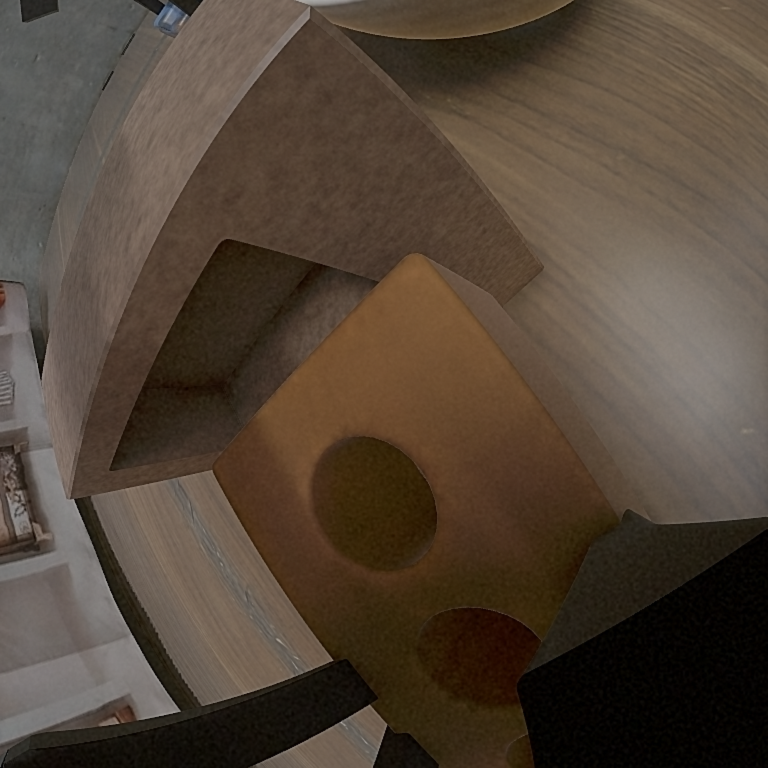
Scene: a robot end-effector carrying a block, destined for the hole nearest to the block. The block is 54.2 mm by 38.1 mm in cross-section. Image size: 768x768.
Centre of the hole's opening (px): (241, 381)
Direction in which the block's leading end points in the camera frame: [-0.56, -0.80, 0.23]
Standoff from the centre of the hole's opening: 8.5 mm
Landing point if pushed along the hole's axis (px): (330, 338)
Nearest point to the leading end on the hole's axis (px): (260, 419)

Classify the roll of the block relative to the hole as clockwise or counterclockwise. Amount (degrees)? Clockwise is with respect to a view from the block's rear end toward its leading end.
1° clockwise

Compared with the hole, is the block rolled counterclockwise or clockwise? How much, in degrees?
1° clockwise

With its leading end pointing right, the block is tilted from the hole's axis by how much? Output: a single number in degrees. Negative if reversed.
-1

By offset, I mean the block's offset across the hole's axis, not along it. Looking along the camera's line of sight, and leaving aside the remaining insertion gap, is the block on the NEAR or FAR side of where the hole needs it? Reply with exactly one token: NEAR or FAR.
FAR

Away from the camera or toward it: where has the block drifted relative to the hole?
Away from it

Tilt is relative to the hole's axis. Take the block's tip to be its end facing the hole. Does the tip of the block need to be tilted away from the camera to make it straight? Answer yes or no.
yes

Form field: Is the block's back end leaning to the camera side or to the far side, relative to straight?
The back end leans 3° to the far side.

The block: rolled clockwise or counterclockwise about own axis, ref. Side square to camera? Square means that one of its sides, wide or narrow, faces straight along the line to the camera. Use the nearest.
Counterclockwise
